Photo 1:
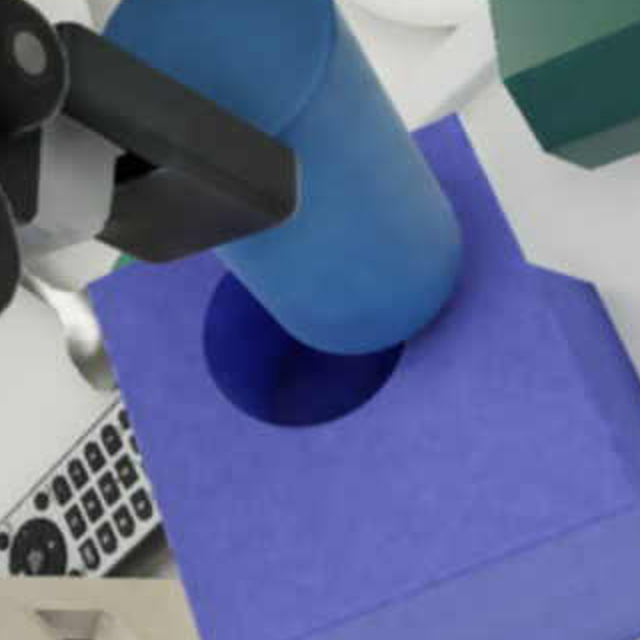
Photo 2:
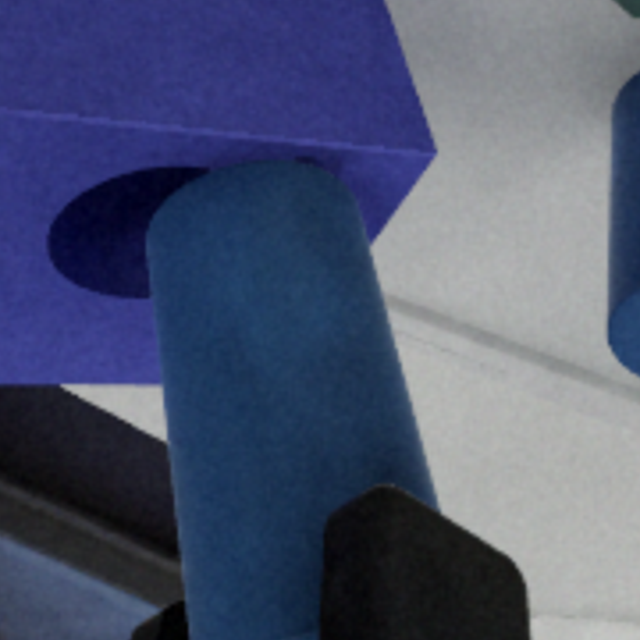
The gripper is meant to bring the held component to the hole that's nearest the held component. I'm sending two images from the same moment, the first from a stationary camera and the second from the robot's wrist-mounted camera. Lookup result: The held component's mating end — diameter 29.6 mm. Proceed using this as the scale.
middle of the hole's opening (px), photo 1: (303, 325)
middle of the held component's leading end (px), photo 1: (361, 260)
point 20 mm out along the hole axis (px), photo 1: (264, 276)
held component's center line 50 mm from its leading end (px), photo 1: (240, 92)
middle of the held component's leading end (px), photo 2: (253, 230)
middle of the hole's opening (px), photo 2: (161, 237)
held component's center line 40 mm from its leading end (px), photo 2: (306, 501)
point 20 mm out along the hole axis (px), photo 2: (181, 365)
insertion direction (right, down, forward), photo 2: [-0.18, -0.80, 0.57]
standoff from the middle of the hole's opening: 2 mm
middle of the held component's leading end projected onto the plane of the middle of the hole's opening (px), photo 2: (251, 220)
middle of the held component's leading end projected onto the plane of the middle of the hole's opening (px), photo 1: (363, 264)

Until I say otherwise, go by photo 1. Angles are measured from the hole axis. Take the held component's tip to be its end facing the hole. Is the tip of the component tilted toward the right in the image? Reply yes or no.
yes

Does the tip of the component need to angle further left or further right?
Further left

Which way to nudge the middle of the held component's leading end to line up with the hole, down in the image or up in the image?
down

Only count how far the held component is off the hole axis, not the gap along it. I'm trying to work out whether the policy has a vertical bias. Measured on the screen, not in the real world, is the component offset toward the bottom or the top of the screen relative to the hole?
Top

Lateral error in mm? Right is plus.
9 mm

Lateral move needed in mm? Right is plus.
-9 mm

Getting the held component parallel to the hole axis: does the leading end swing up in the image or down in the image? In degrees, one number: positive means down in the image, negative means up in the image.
-2

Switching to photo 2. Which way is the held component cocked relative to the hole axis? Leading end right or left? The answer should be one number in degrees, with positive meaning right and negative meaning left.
1
